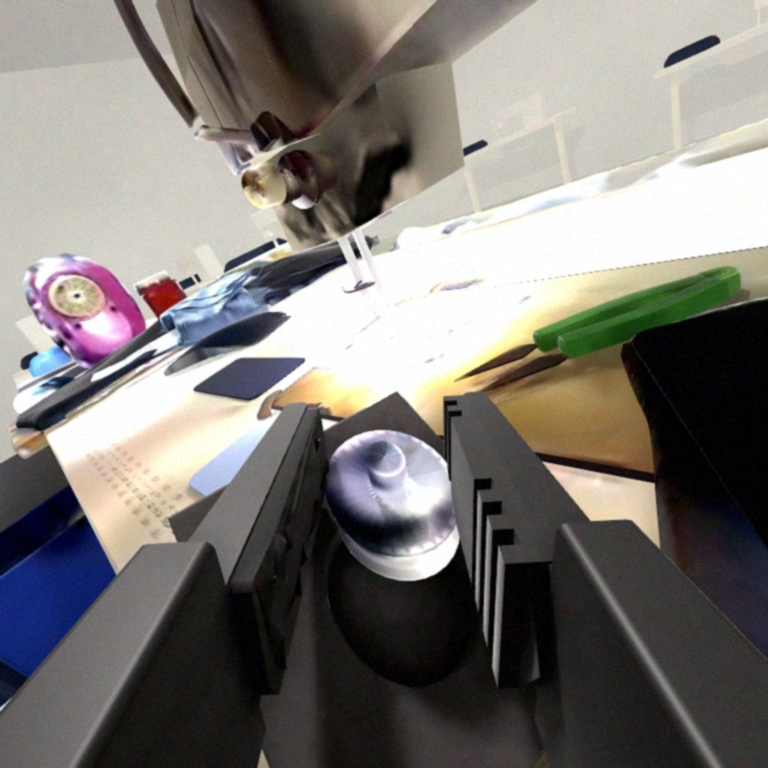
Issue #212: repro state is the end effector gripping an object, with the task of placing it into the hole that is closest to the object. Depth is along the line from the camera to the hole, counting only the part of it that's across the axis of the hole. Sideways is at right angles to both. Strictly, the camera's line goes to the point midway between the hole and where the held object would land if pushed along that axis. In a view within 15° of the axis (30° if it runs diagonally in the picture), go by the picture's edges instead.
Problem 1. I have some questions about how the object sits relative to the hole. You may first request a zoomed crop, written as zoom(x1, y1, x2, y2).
zoom(190, 290, 630, 730)
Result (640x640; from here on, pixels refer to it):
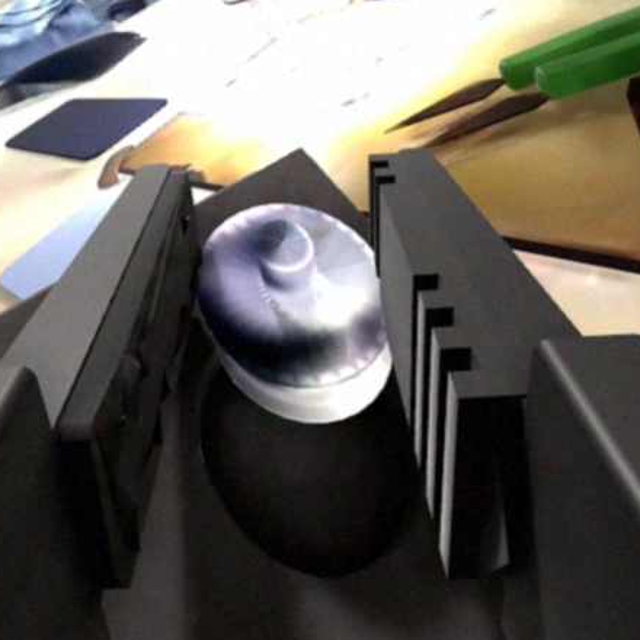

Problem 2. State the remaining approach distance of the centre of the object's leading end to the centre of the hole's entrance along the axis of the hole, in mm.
Unclear from nearly end-on: roughly 0 to 7 mm. A look from the side would help.

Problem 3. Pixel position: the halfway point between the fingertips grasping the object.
[287, 217]

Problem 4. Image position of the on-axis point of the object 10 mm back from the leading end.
[294, 283]

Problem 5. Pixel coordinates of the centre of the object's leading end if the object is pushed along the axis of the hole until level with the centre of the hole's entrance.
[297, 331]

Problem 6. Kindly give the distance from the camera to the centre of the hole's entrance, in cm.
7.5 cm

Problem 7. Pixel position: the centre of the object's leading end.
[299, 324]

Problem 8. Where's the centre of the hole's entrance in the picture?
[310, 427]

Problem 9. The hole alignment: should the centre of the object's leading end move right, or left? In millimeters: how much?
5 mm right

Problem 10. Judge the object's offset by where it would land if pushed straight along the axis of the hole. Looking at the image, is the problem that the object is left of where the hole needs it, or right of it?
It's left of it.

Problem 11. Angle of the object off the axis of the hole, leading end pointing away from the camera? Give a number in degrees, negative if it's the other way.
-4

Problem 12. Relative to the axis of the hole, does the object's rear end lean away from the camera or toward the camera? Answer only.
away

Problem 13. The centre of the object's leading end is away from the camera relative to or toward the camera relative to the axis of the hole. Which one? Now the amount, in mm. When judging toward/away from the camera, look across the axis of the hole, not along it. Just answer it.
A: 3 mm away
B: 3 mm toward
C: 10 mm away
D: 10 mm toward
C

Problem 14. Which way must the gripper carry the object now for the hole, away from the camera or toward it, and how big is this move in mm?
Toward the camera, 10 mm.
